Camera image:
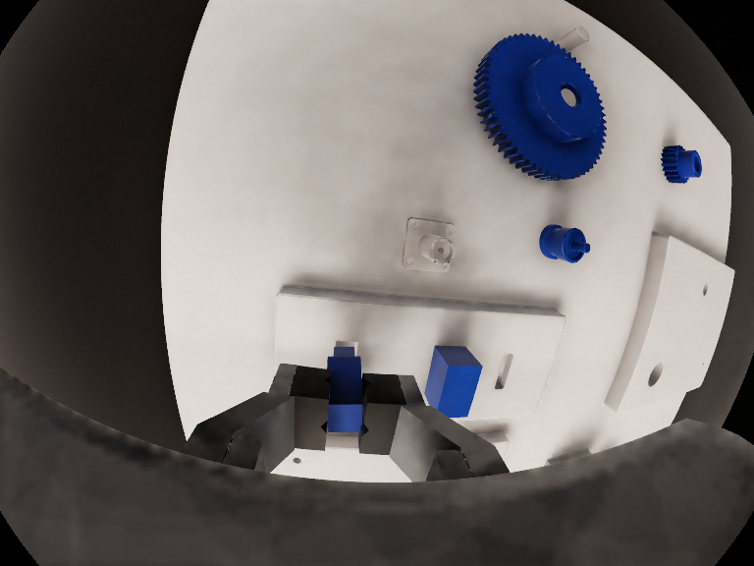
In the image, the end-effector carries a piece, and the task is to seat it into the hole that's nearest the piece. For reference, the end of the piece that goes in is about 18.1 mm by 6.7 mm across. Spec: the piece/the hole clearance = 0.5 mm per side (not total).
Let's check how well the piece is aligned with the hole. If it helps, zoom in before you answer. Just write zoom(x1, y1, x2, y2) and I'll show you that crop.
zoom(280, 290, 420, 430)
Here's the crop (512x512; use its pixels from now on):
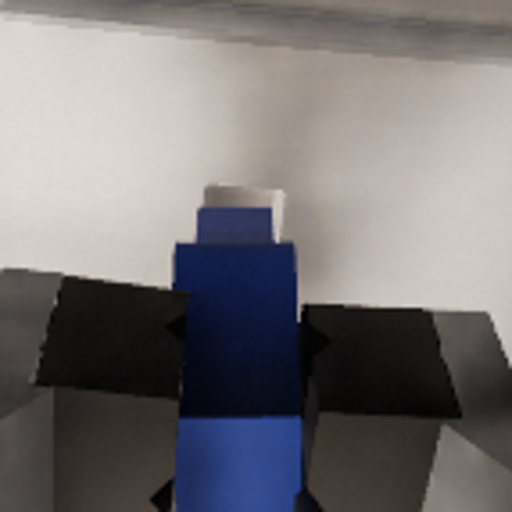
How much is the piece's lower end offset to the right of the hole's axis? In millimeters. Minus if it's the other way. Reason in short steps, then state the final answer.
Leading end at (236,295), hole at (236,277)
Gap along the axis ≈ 6.3 mm
Pushed straight in, it lands at (235,263)
Its miss has a component of 0.1 px left
Scale that way ≈ 10.28 px/mm
Offset = 0.1 / 10.28 = 0.0 mm
Final answer: 0.0
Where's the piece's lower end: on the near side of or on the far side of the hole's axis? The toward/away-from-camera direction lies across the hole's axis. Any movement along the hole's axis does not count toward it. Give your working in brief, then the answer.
Leading end at (236,295), hole at (236,277)
Gap along the axis ≈ 6.3 mm
Pushed straight in, it lands at (235,263)
Its miss has a component of 14.3 px to the near side
Scale that way ≈ 8.95 px/mm
Offset = 14.3 / 8.95 = 1.6 mm
Final answer: Near side
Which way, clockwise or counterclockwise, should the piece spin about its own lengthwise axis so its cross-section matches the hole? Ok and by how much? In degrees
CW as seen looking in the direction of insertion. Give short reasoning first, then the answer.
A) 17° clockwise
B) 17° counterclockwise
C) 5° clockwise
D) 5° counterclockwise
Across its leading end, its midline runs from (199,295) to (272,295)
Matched to the hole, that would run from (200,292) to (272,298)
So it's rolled about 5° counterclockwise
Final answer: C
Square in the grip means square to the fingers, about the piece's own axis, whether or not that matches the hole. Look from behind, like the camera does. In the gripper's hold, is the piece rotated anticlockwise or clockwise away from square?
It's rotated anticlockwise by 6 degrees.
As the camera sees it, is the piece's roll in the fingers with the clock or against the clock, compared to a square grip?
against the clock
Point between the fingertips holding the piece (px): (237,356)
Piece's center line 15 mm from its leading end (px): (236,386)
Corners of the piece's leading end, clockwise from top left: (197,206), (272,206), (272,376), (202,376)
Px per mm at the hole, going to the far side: 8.9
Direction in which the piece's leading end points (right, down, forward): [-0.10, -0.23, 0.97]
